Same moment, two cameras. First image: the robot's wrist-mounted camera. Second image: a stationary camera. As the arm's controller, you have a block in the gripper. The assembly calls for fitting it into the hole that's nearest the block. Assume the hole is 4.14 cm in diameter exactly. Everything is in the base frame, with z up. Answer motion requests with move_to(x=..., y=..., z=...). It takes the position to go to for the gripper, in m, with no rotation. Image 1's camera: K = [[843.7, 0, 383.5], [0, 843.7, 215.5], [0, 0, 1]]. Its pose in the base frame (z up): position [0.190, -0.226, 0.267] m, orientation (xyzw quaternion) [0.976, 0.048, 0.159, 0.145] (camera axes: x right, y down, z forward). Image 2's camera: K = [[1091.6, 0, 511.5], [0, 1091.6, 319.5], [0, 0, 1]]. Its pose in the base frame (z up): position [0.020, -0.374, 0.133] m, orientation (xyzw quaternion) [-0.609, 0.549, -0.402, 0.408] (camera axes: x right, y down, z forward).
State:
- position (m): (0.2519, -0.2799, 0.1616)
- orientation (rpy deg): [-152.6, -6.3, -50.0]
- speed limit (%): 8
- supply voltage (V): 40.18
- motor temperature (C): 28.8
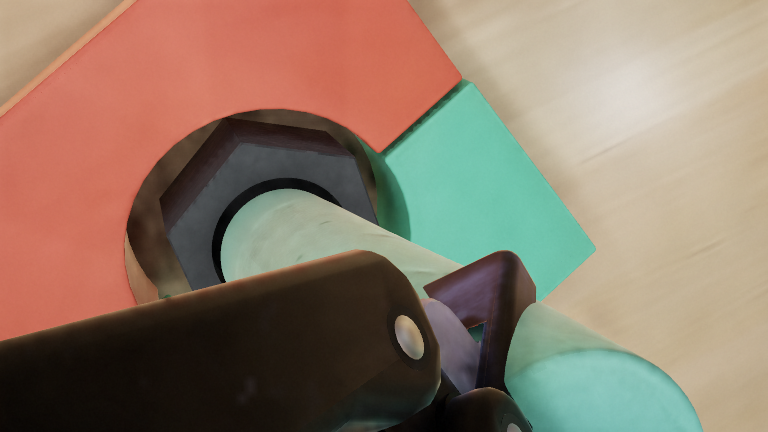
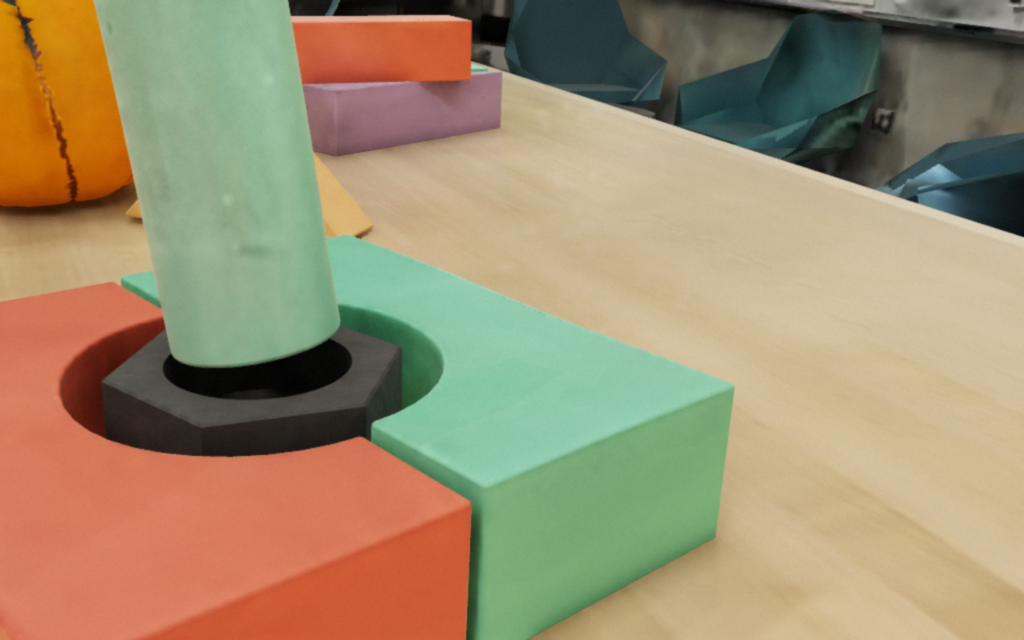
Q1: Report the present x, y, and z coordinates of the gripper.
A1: (0.2519, -0.2799, 0.1616)
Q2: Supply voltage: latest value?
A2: 40.18 V
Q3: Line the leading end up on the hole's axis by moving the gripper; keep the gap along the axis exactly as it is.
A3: move_to(x=0.2525, y=-0.2798, z=0.1616)
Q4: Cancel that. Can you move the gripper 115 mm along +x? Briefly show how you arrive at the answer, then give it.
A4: Now at (0.2519, -0.2799, 0.1616)
Move by (0.1150, 0.0000, 0.0000)
x: 0.2519 + 0.1150 = 0.3669
y: -0.2799 + 0.0000 = -0.2799
z: 0.1616 + 0.0000 = 0.1616
Final answer: move_to(x=0.3669, y=-0.2799, z=0.1616)
